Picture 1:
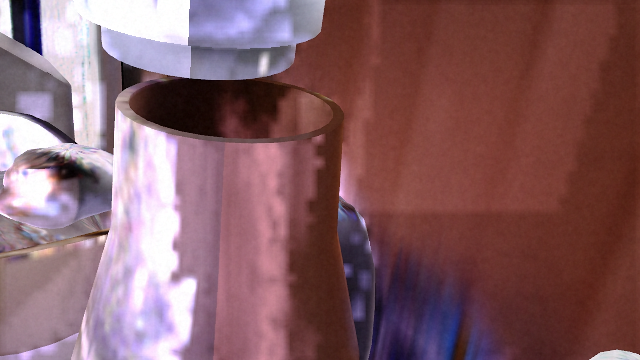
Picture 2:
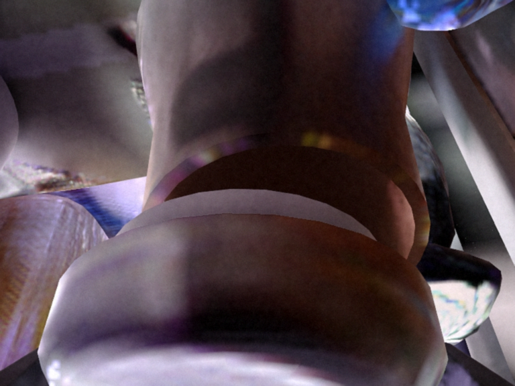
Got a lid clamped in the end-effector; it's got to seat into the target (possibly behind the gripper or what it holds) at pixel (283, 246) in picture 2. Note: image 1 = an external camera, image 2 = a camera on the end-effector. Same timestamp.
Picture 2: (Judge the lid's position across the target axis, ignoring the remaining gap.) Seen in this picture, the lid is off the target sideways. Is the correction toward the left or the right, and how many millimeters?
Toward the right, 10 mm
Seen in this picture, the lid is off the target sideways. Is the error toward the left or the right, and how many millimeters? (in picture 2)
Toward the left, 10 mm
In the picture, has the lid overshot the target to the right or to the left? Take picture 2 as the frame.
It has overshot to the left.
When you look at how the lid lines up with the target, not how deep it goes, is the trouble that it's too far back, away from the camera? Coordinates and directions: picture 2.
No
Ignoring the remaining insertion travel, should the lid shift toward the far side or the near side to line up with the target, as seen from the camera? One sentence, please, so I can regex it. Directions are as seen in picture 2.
It should shift toward the far side.
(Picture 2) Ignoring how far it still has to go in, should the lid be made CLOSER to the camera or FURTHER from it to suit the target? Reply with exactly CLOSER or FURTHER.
FURTHER
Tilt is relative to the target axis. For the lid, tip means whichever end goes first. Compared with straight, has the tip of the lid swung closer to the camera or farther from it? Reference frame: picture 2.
closer
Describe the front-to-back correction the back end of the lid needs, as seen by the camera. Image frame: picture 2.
Leaning toward the camera
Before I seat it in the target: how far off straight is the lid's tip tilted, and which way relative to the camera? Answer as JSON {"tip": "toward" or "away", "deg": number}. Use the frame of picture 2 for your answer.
{"tip": "toward", "deg": 5}
